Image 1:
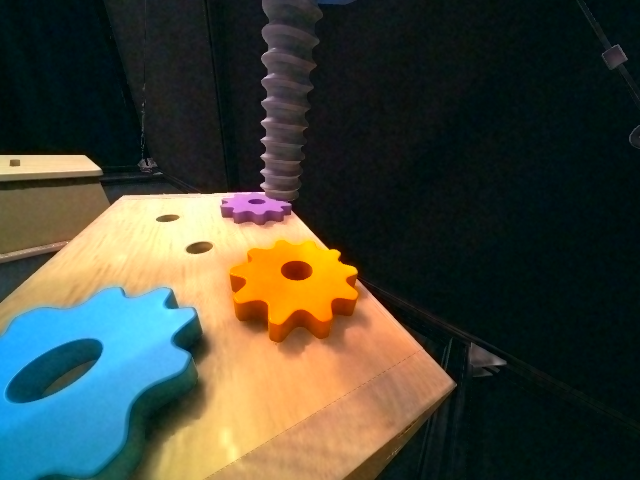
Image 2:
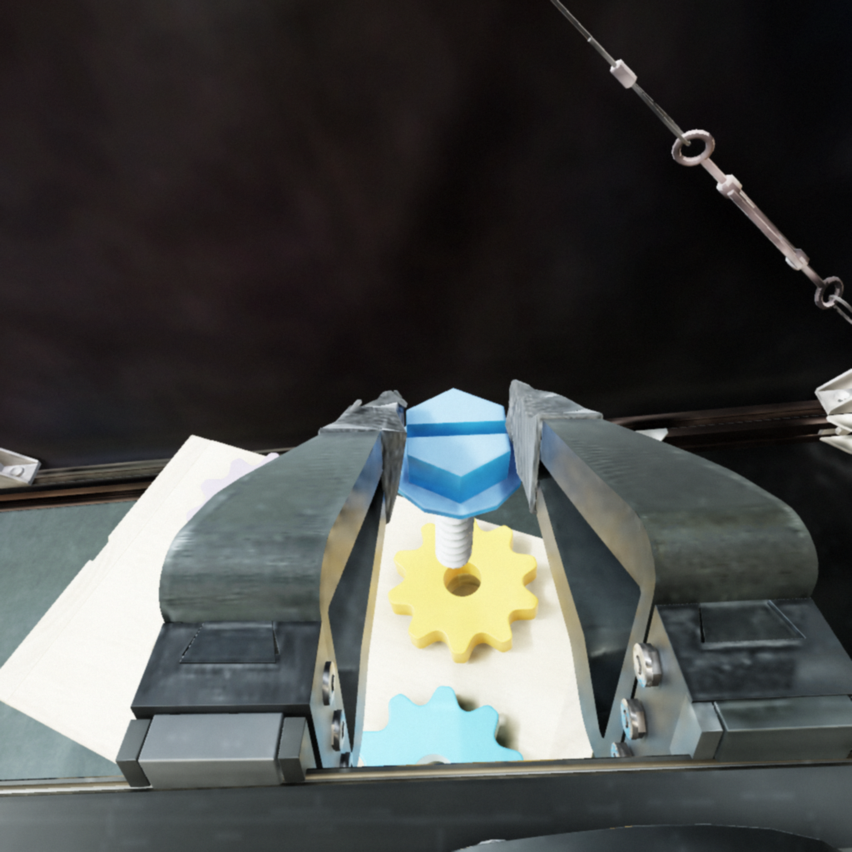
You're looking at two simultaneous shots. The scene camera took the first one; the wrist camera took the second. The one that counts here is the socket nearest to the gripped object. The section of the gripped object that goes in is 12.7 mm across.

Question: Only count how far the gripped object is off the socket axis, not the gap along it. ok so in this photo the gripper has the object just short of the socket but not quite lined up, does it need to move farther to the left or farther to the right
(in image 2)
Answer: farther to the right
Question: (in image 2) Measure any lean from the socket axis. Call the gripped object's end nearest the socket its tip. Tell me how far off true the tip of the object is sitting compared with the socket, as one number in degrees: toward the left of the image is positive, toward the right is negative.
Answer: 5°
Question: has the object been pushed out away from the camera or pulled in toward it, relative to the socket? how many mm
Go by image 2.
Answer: pulled in toward the camera, 7.9 mm
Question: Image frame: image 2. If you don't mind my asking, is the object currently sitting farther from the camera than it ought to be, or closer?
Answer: closer
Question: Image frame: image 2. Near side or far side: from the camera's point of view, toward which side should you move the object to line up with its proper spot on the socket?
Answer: Far side
